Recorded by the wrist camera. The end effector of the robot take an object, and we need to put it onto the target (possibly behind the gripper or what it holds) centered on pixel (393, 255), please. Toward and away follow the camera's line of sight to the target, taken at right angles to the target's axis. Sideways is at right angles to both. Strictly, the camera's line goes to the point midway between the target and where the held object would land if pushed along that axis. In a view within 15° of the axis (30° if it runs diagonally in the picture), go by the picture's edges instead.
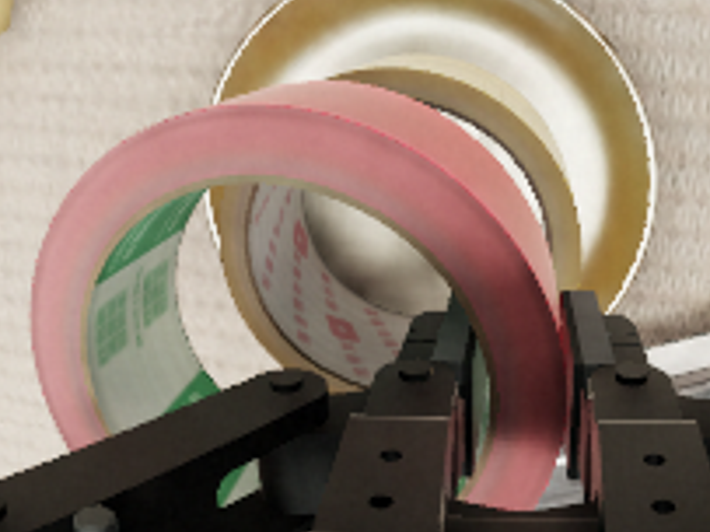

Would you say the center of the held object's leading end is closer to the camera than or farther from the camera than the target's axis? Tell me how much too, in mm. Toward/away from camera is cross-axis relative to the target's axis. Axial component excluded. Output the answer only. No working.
farther, 10.8 mm
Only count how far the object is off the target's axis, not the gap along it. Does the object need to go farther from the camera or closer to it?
Closer to the camera, by 10.8 mm.
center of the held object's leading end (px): (329, 304)
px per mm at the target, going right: 4.1
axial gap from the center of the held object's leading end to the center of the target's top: 19.3 mm
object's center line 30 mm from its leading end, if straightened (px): (293, 362)
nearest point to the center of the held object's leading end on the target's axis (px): (379, 283)
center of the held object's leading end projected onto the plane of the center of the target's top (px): (348, 275)
